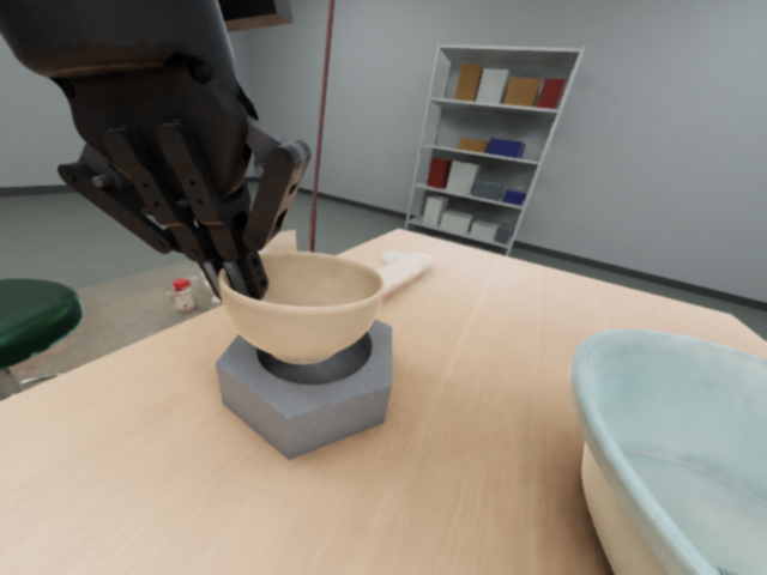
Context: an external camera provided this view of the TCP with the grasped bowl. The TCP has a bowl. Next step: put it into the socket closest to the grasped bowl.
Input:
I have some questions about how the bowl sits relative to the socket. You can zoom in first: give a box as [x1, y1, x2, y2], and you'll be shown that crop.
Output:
[160, 260, 420, 520]
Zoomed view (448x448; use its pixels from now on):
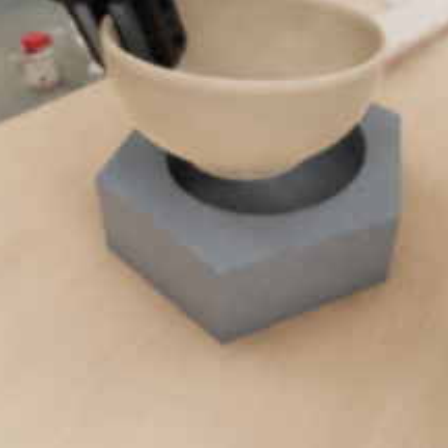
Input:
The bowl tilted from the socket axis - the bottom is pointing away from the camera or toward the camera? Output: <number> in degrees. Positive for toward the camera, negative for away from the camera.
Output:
6
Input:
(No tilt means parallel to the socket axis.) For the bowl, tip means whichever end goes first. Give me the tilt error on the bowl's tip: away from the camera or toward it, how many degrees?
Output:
Toward the camera, 6°
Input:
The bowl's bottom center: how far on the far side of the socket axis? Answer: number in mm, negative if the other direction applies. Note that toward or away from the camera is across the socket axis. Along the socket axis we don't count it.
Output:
-4
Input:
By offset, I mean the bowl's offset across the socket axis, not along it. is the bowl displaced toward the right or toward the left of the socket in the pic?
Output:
toward the left
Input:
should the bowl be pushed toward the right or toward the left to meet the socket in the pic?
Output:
toward the right
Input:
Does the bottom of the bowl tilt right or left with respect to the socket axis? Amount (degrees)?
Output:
2° left
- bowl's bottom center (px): (249, 143)
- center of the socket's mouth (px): (270, 140)
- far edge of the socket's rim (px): (270, 88)
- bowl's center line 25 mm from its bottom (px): (252, 89)
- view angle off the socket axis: 51°
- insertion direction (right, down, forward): [-0.14, 0.88, 0.46]
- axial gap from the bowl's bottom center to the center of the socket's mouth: 3 mm
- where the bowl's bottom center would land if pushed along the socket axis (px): (249, 148)
